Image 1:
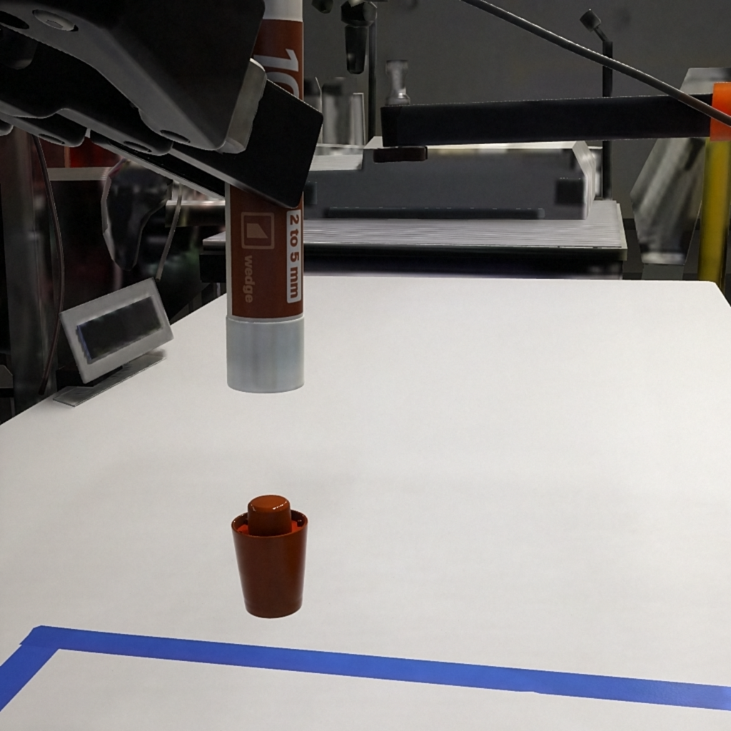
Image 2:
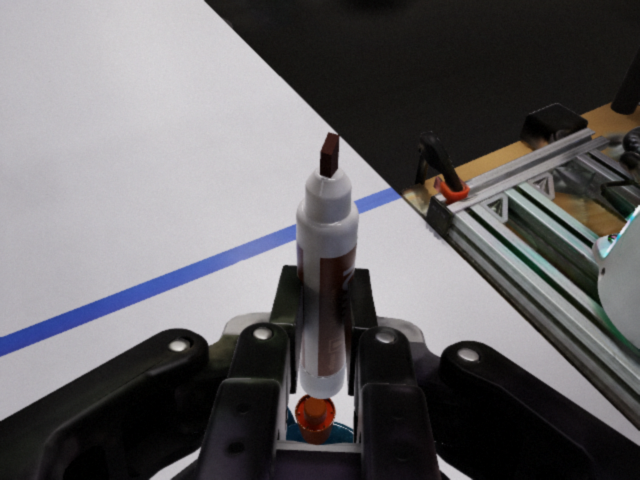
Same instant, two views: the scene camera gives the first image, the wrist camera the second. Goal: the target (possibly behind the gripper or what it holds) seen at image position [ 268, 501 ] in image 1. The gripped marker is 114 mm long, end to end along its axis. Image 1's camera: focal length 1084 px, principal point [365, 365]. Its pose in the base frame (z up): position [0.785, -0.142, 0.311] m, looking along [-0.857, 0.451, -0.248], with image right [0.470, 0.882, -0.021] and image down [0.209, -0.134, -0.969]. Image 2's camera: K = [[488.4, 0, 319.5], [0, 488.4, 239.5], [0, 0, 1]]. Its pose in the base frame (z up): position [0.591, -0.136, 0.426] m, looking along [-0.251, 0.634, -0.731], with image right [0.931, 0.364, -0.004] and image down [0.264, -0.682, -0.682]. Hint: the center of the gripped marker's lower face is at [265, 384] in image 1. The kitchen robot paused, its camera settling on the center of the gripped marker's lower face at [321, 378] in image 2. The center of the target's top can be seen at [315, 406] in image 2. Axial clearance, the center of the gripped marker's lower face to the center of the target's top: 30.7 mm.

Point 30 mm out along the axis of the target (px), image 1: [263, 382]
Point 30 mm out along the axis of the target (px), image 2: [314, 374]
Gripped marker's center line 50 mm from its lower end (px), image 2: [324, 302]
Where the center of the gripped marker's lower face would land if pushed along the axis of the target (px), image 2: [321, 410]
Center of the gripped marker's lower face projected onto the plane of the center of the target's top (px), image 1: [271, 506]
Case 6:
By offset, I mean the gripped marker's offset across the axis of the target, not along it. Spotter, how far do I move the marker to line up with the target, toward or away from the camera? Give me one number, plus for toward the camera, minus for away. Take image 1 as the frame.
-3.7 mm
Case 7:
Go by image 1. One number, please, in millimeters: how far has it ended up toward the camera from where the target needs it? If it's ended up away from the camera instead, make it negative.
+3.7 mm
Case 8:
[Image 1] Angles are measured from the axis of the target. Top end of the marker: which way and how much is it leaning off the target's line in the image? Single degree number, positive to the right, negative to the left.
2°
